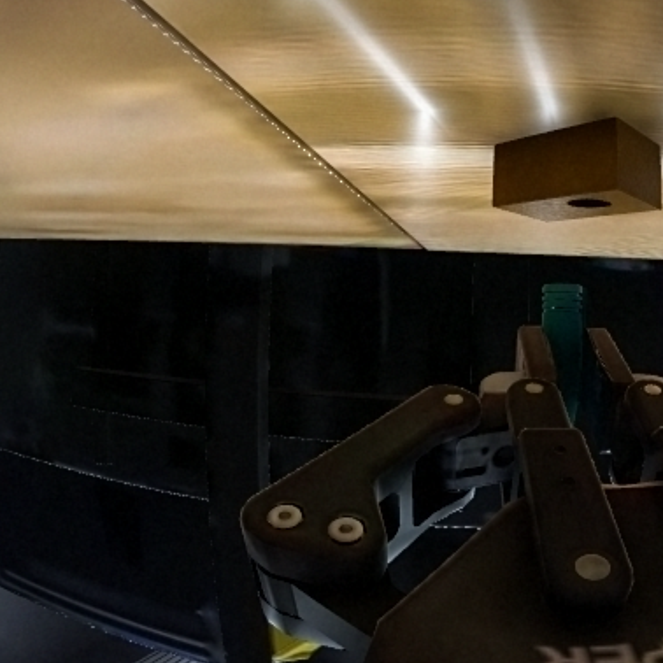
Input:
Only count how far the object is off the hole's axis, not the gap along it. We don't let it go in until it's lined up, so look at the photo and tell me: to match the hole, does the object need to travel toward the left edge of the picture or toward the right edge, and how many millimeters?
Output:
Toward the right edge, 7.4 mm
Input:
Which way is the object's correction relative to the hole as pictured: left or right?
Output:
Right
